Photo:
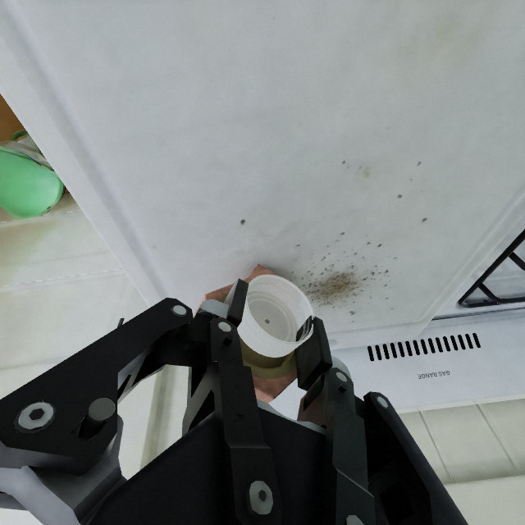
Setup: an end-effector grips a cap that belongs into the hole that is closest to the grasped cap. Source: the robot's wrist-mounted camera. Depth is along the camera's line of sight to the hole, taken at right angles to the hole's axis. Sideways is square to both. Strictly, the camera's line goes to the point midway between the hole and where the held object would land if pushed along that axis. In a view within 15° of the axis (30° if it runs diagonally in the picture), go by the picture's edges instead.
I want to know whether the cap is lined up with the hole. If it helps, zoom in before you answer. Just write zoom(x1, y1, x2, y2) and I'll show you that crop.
zoom(190, 250, 340, 400)
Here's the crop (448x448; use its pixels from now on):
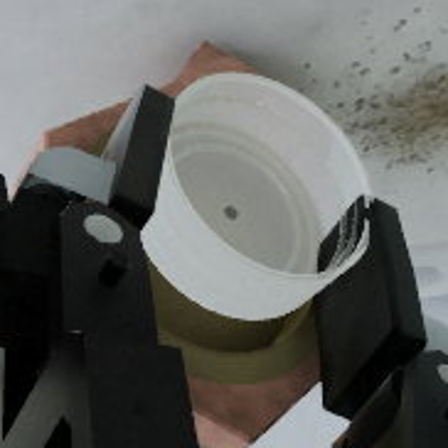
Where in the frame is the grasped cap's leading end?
(229, 214)
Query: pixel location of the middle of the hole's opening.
(213, 231)
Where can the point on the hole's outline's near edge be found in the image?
(139, 309)
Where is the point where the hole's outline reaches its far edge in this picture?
(272, 169)
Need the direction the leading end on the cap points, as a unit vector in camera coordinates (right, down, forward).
[-0.45, 0.63, 0.63]
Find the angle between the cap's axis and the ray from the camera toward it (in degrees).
41°
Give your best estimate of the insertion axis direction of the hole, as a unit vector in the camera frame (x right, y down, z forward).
[-0.44, 0.63, 0.64]
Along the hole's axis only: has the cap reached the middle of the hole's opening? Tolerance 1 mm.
no
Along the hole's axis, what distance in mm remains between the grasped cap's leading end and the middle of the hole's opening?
4.0 mm
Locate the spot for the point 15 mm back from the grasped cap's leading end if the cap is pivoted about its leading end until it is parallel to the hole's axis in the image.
(265, 176)
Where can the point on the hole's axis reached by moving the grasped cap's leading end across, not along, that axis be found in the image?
(223, 221)
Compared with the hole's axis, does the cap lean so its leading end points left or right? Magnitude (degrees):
0°
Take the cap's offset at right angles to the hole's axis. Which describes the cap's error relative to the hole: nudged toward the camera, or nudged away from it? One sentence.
It's nudged away from the camera.
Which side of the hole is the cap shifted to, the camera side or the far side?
The far side, 2.3 mm.
